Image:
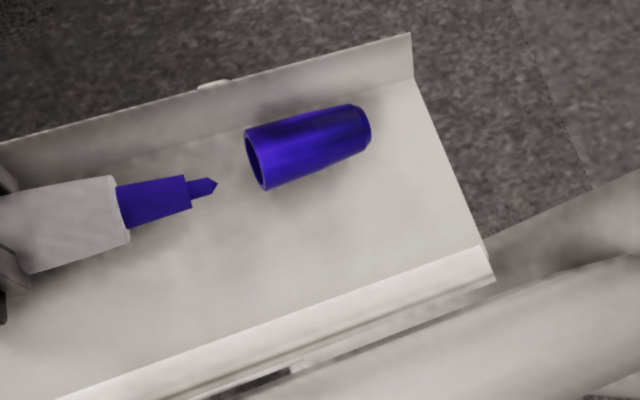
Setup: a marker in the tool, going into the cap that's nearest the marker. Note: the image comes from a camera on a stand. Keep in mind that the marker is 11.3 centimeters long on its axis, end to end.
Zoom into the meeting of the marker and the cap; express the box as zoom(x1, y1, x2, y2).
zoom(80, 60, 290, 270)
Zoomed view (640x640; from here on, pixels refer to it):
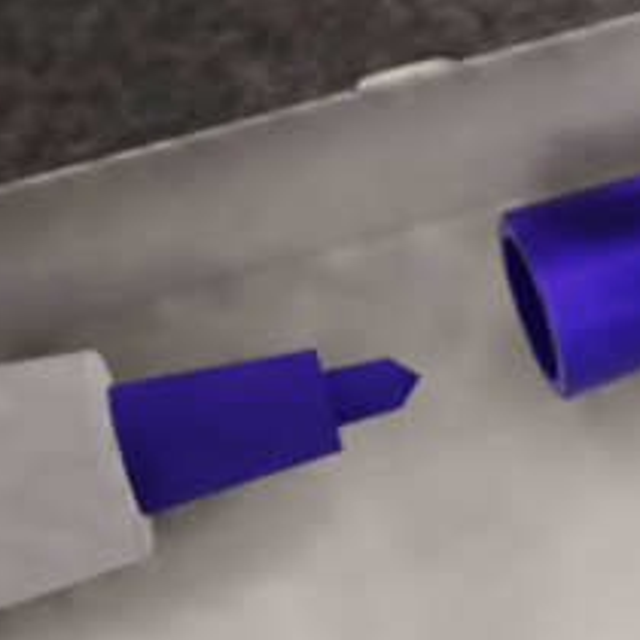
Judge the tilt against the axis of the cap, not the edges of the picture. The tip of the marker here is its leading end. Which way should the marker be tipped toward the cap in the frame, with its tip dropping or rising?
rising
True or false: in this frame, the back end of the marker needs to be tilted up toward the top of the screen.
False
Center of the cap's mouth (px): (530, 308)
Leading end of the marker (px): (421, 376)
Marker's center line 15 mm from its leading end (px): (222, 427)
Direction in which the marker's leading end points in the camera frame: [0.95, -0.26, 0.20]
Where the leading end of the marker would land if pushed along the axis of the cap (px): (541, 335)
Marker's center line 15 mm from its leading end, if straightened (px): (226, 441)
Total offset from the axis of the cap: 2.4 mm
